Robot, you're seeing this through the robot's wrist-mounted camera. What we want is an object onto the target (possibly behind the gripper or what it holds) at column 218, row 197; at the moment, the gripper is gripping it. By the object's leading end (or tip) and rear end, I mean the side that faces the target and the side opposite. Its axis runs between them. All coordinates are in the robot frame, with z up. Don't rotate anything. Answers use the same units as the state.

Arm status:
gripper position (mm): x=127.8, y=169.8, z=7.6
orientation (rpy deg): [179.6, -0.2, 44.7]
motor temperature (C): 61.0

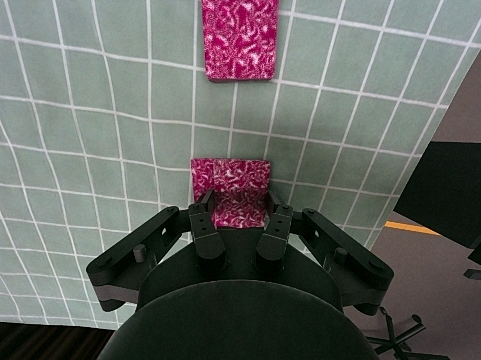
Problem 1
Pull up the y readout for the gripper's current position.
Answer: 169.8 mm

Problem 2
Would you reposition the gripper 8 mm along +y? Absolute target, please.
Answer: x=127.8, y=177.8, z=7.6

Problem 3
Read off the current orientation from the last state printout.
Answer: [179.6, -0.2, 44.7]
